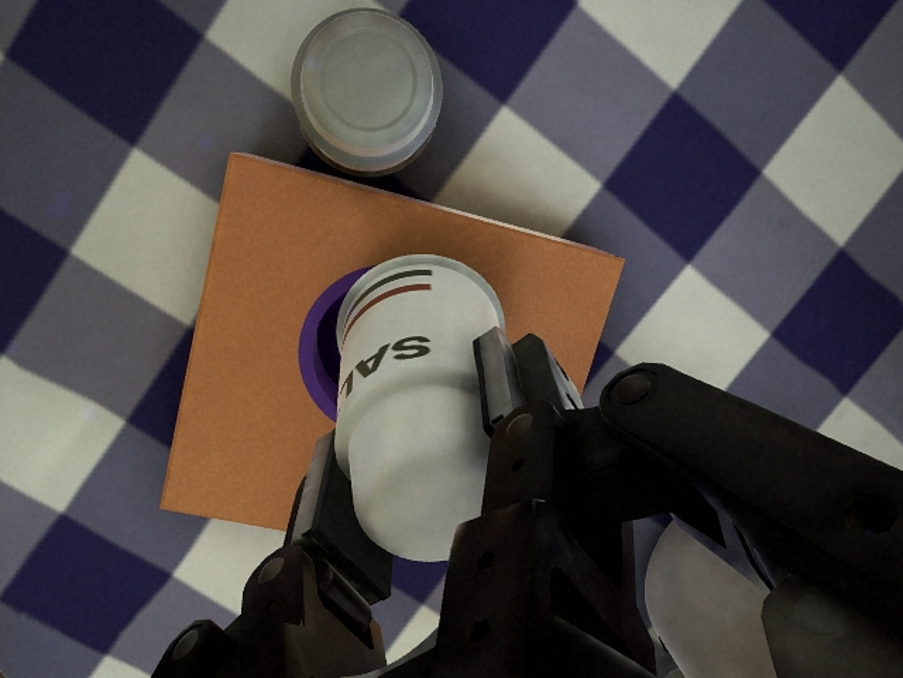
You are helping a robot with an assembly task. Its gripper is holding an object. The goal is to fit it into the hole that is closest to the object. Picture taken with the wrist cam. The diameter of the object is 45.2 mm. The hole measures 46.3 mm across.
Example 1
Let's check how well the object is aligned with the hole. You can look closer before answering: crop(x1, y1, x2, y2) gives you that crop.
crop(120, 50, 670, 600)
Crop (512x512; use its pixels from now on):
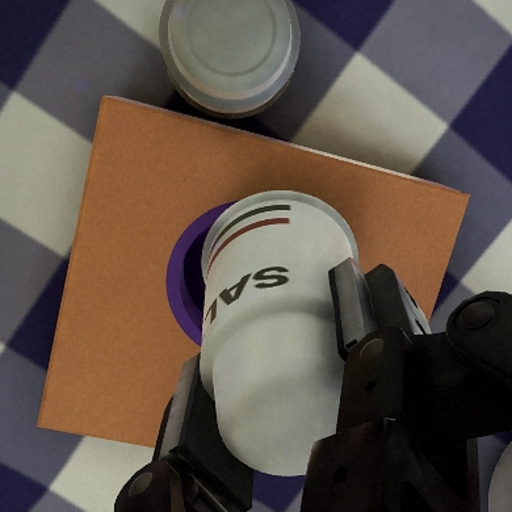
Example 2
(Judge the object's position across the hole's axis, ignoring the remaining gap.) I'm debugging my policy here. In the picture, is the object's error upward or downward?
Upward
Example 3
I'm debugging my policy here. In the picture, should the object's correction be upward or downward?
Downward
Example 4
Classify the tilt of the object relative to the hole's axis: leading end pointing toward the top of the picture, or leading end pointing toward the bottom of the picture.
up
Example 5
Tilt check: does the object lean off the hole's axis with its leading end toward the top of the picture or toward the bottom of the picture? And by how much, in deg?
up, 15°
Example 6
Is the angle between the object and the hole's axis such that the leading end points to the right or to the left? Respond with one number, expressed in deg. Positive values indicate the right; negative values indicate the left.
3
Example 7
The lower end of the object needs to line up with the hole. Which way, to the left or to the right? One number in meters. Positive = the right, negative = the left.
-0.0079
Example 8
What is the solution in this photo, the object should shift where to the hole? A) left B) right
A
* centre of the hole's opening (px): (251, 283)
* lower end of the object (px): (280, 260)
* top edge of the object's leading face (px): (280, 188)
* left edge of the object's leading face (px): (202, 261)
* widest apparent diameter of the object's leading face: 155 px
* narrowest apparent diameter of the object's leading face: 136 px
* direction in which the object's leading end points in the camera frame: [-0.07, -0.49, 0.87]
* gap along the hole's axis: 0.0207 m
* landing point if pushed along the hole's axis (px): (275, 246)
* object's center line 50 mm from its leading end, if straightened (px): (297, 313)
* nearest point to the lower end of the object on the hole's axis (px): (254, 301)
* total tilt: 15°
